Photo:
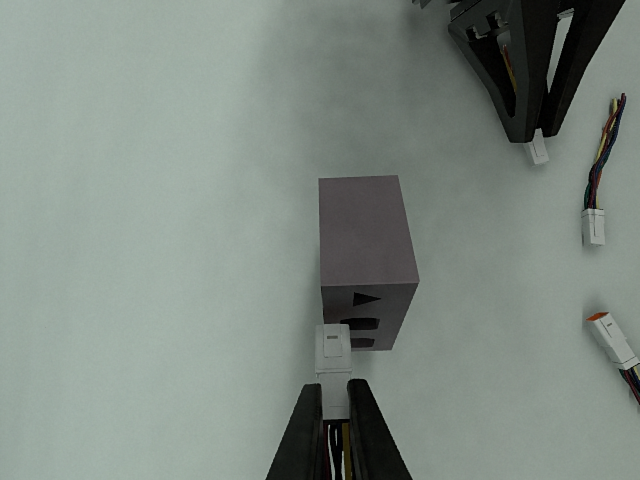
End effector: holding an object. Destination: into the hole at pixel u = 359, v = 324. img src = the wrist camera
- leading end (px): (331, 328)
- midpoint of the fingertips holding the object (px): (335, 394)
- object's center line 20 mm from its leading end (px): (335, 396)
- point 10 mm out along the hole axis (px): (362, 353)
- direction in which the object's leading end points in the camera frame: [-0.03, -0.83, 0.56]
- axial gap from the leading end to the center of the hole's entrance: 5 mm
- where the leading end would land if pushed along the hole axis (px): (331, 313)
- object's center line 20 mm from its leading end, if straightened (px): (334, 396)
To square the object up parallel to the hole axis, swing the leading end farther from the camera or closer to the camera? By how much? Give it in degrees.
1 degree farther
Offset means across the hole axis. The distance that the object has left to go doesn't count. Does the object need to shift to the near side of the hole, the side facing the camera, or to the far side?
far
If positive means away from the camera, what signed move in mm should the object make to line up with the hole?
+11 mm
